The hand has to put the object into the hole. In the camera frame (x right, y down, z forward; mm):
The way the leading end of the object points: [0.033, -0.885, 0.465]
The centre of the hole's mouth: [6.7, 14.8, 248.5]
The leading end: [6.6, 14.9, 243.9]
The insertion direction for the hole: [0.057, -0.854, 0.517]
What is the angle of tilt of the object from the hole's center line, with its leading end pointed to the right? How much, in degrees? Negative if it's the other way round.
-1
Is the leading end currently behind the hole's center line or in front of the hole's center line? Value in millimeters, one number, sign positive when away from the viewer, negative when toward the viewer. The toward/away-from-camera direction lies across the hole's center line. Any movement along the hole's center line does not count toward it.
-3.9
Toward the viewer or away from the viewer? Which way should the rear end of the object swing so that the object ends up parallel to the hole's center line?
toward
